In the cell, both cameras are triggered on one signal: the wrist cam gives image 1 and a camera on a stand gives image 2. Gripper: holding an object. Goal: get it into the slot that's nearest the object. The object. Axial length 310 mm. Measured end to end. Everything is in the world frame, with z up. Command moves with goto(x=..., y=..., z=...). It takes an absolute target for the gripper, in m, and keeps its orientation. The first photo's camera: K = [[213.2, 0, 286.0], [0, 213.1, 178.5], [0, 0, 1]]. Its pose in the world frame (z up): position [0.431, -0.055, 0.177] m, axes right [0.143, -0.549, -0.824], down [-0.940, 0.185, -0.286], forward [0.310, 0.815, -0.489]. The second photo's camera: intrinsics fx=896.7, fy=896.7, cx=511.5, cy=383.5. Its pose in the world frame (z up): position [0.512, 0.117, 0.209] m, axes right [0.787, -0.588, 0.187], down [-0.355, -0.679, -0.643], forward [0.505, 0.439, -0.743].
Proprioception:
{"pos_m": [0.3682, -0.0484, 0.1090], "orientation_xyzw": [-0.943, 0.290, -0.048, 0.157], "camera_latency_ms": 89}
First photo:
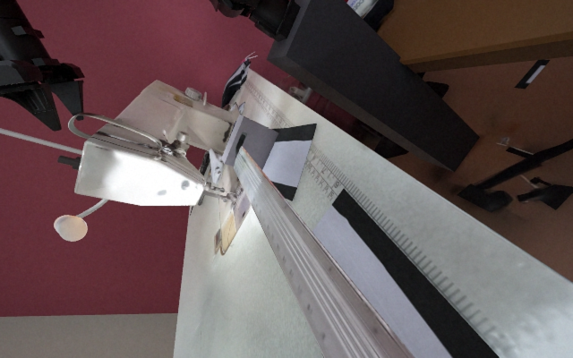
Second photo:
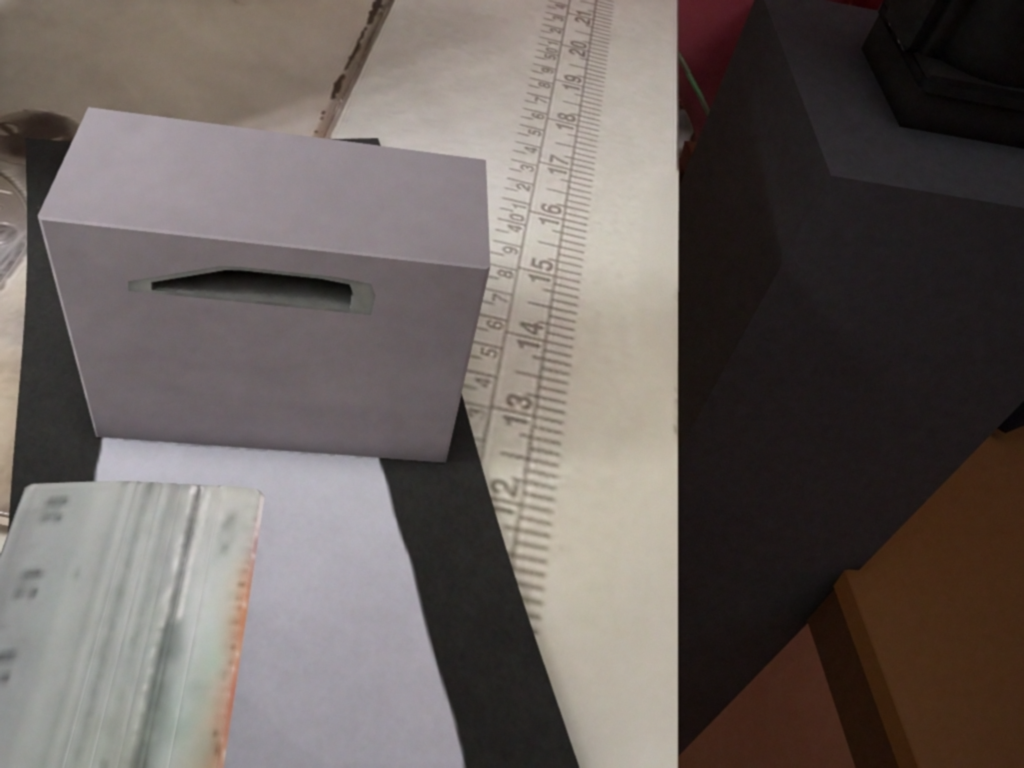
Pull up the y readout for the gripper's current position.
-0.0484 m
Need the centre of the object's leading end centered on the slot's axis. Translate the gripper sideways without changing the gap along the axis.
goto(x=0.3733, y=-0.0519, z=0.0995)
